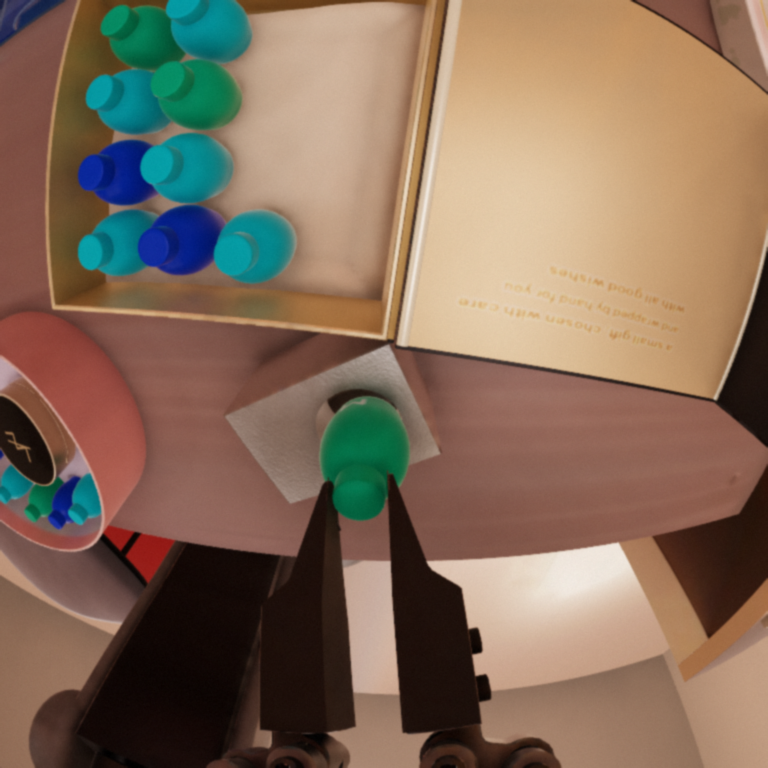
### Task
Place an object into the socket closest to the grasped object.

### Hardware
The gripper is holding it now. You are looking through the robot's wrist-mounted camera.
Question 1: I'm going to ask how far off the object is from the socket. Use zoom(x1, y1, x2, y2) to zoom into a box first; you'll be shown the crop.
zoom(240, 340, 490, 590)
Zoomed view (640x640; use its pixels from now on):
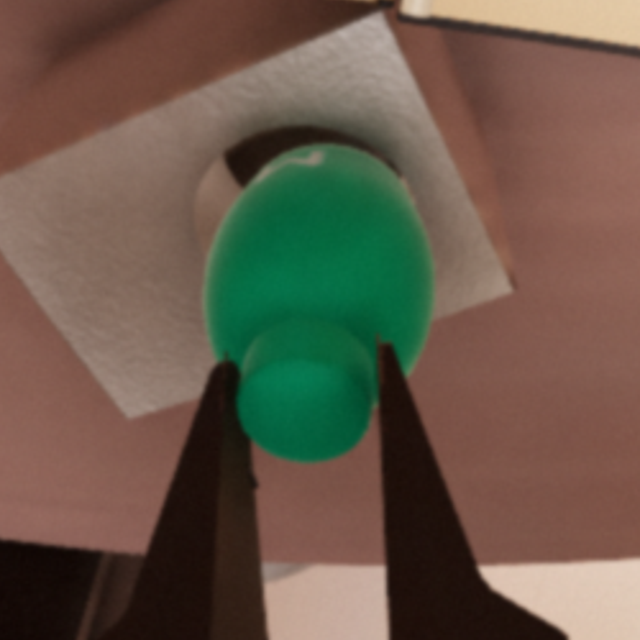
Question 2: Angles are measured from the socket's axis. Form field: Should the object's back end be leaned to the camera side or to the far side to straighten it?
The back end should be leaned 6° to the far side.
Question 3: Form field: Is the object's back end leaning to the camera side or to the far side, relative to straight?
The back end leans 6° to the camera side.
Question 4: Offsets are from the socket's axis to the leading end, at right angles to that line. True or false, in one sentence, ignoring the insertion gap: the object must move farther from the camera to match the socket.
True, it must move farther from the camera.
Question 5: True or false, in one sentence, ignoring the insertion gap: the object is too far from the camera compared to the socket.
False, it is not too far from the camera.
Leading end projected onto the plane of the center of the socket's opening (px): (329, 212)
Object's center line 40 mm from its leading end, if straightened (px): (311, 440)
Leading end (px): (328, 221)
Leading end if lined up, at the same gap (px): (304, 234)
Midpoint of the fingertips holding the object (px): (302, 353)
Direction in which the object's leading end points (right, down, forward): [0.02, -0.35, 0.93]
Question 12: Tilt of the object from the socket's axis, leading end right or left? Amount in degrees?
Right, 1°
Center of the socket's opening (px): (305, 225)
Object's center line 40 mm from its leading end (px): (303, 409)
